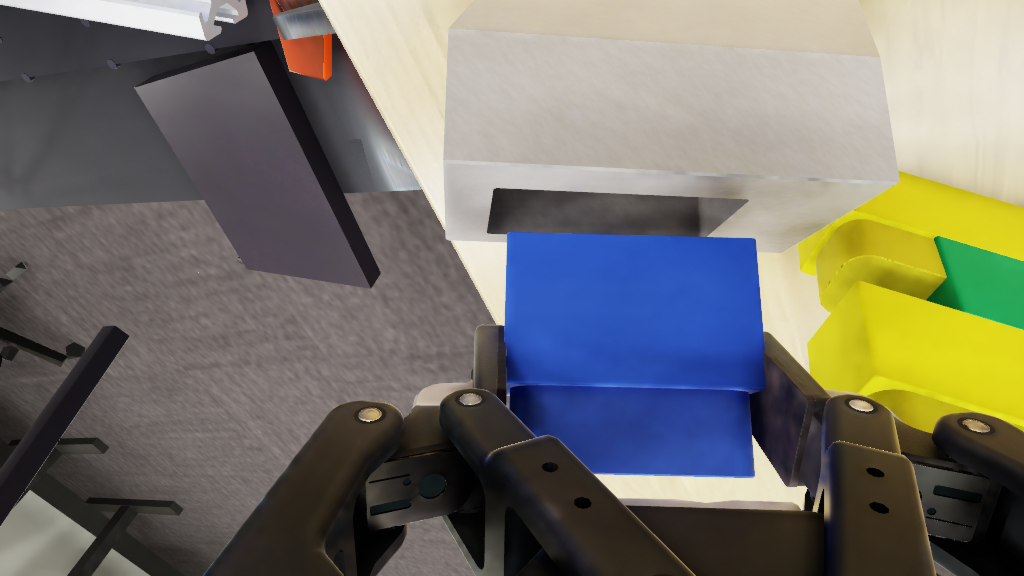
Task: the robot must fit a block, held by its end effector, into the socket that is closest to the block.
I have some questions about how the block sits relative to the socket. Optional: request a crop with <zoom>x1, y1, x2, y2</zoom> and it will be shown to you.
<zoom>390, 116, 850, 576</zoom>
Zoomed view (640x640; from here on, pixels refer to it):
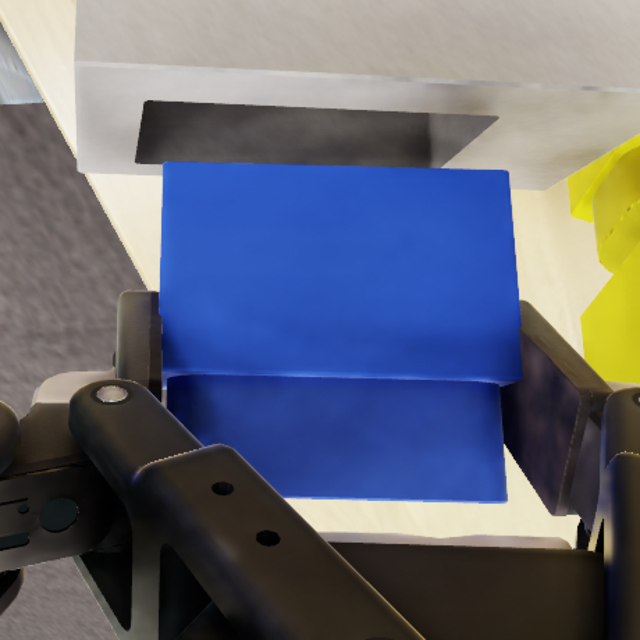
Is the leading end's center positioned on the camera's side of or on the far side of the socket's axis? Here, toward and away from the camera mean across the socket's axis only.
Far side
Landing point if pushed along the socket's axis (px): (320, 145)
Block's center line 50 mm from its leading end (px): (327, 451)
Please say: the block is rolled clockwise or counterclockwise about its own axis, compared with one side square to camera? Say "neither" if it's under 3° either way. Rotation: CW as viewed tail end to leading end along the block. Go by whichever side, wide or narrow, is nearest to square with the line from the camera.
Clockwise
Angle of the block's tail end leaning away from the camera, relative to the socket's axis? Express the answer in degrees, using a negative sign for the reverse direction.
-1
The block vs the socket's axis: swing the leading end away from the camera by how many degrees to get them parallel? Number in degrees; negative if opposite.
-1
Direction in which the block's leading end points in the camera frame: [0.02, -0.96, 0.27]
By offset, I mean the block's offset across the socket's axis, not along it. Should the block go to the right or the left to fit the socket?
It should go to the left.
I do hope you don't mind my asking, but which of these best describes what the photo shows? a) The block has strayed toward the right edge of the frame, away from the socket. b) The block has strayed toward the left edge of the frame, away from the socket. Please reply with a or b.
a
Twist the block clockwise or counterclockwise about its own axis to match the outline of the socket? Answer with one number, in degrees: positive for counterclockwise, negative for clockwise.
-5
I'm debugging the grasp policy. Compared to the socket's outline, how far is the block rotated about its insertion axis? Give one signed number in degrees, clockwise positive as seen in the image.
-5°
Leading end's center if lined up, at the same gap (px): (305, 189)
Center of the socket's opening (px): (303, 141)
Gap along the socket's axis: 10 mm
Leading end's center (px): (321, 192)
